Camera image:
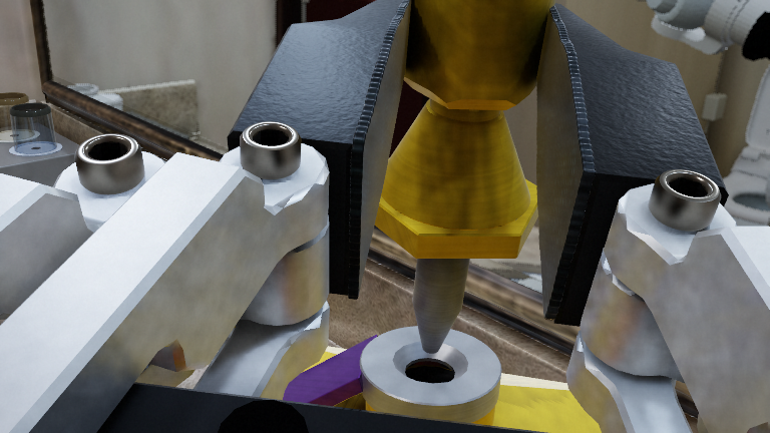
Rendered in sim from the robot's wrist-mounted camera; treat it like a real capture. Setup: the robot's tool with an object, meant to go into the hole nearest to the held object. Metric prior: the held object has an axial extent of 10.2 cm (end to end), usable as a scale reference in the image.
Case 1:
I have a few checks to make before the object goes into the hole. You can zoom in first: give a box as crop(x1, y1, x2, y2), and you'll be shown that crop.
crop(340, 203, 570, 433)
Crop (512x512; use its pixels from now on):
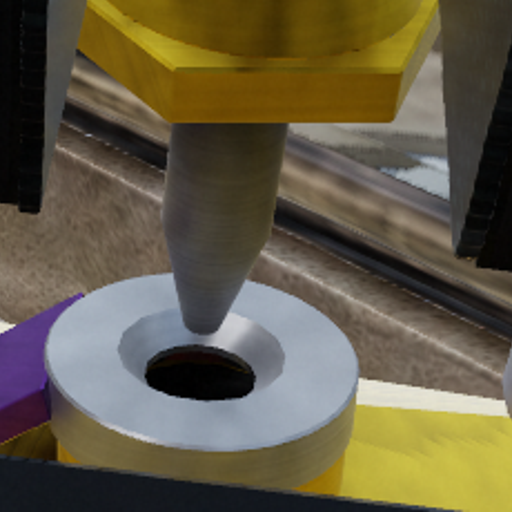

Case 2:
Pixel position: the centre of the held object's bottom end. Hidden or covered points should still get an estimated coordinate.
[201, 321]

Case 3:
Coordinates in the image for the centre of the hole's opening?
[201, 352]

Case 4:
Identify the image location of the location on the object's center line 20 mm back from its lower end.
[226, 147]

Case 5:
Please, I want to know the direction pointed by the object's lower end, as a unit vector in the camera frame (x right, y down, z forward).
[-0.07, 0.85, 0.52]

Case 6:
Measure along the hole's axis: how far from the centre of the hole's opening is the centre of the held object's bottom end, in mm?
4.4 mm

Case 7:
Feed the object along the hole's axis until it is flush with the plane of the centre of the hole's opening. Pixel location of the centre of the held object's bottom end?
[199, 361]

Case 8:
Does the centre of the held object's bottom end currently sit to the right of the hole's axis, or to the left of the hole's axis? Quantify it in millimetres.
0.1 mm left

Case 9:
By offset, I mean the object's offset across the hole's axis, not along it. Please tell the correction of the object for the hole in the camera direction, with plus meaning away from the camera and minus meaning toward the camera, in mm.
+1.6 mm

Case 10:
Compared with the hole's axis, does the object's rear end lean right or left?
right

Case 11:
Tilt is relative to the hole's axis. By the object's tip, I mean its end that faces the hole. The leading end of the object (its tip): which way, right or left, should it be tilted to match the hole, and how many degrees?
Right, 3°

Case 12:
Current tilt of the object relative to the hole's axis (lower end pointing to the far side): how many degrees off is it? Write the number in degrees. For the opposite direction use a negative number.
10

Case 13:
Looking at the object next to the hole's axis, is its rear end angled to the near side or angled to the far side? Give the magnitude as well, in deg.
10° to the near side
